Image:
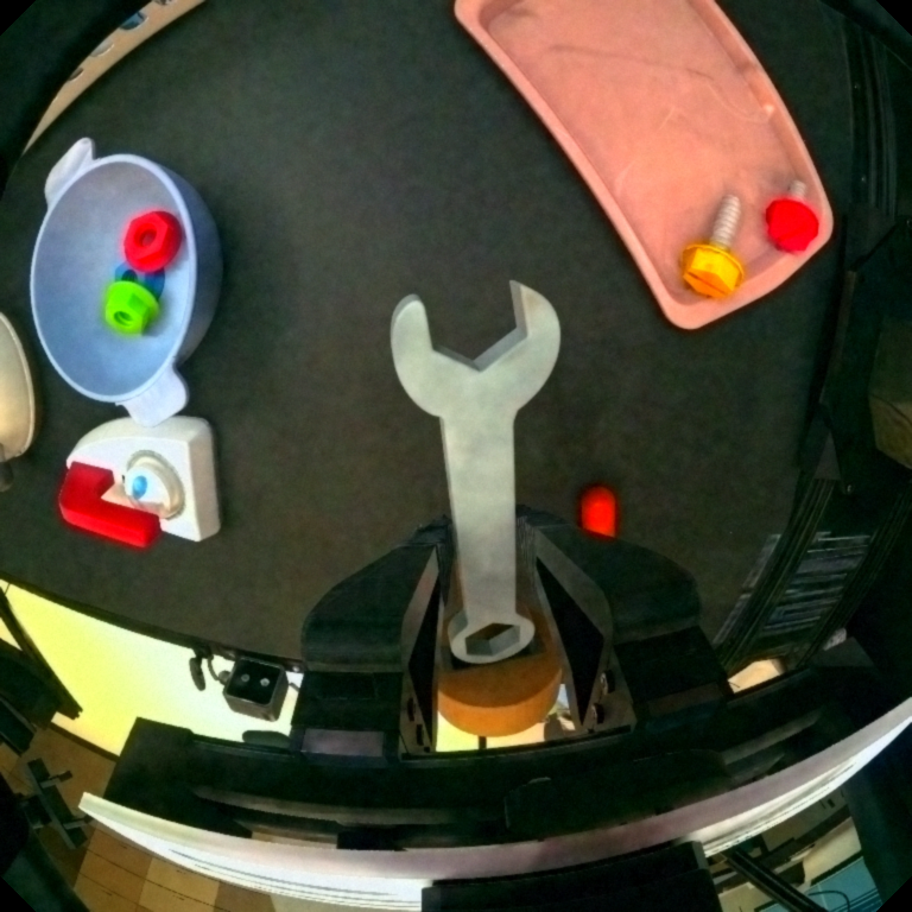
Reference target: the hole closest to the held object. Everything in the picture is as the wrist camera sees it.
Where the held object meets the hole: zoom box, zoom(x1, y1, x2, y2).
zoom(200, 300, 640, 740)
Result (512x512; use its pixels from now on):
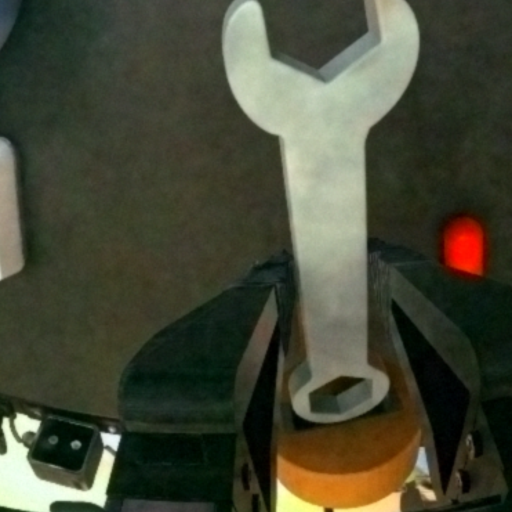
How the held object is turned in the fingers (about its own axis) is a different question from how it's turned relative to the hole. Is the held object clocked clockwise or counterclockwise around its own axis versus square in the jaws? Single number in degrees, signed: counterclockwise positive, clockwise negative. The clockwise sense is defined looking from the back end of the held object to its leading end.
8.1
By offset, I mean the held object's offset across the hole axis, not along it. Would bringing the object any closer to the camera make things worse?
Yes
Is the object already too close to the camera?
Yes
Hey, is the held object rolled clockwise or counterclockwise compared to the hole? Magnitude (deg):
counterclockwise, 0.5 degrees
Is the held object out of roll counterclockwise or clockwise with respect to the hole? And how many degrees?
counterclockwise, 0.5 degrees
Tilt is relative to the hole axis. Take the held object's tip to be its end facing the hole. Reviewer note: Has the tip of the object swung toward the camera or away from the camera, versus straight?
The tip has swung 8.2° away from the camera.
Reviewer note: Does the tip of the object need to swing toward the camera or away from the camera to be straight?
The tip needs to swing 8.2° toward the camera.
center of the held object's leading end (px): [341, 410]
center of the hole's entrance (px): [340, 407]
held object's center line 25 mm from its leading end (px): [338, 377]
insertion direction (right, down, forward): [0.11, 0.90, 0.42]
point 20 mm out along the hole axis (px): [338, 376]
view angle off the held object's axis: 30.5 degrees
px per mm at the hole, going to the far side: 1.8
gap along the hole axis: 3.2 mm
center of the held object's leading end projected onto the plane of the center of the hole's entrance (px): [341, 415]
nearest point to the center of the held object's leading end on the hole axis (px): [340, 402]
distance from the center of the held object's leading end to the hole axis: 4.4 mm
